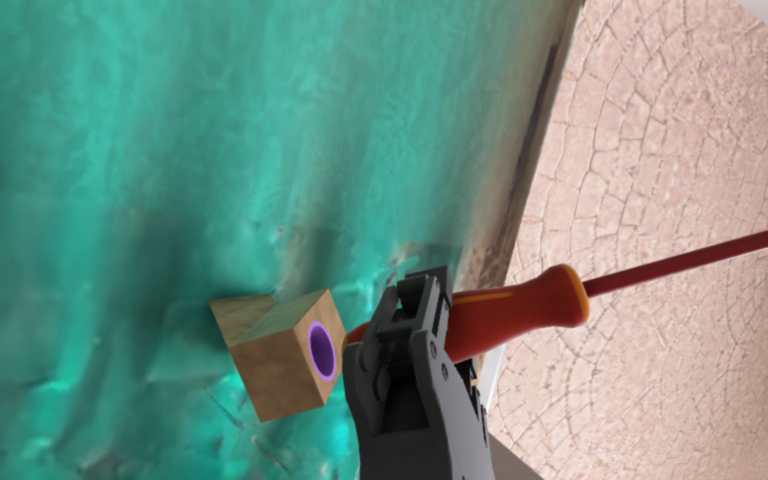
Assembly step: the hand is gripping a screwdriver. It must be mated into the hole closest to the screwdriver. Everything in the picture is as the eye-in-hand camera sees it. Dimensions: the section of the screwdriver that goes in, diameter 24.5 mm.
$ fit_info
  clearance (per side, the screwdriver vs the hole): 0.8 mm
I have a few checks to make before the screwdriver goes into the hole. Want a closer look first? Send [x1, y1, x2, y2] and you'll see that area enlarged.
[180, 40, 620, 480]
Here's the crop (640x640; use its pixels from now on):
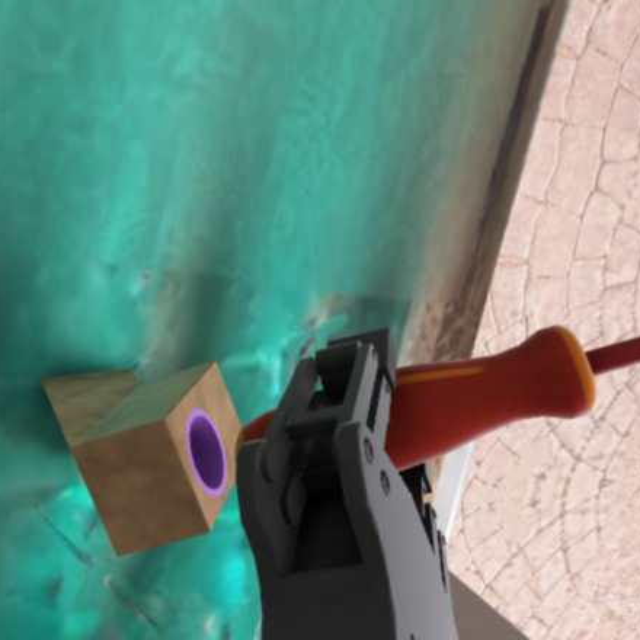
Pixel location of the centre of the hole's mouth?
(207, 451)
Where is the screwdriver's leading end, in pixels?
(240, 462)
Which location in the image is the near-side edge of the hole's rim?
(191, 455)
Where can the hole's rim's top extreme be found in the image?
(198, 415)
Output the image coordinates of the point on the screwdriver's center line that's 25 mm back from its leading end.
(319, 439)
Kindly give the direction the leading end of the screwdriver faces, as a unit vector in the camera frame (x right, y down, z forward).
[-0.93, 0.31, 0.18]
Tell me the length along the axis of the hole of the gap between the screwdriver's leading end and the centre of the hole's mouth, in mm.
22.8
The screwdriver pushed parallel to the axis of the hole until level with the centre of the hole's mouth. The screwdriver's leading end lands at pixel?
(171, 481)
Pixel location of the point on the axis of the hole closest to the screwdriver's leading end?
(266, 434)
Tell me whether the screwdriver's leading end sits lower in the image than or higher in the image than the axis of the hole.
lower
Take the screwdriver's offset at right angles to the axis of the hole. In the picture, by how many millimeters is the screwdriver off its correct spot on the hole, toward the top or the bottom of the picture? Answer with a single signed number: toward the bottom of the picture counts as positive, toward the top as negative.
+5.9 mm
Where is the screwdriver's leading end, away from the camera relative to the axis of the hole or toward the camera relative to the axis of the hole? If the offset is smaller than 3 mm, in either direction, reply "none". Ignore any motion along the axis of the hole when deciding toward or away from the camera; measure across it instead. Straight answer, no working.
toward
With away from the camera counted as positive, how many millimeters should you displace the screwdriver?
31.3 mm
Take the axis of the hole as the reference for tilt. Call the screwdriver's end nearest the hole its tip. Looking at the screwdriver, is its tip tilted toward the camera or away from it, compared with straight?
toward
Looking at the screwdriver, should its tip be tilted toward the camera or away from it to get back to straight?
away
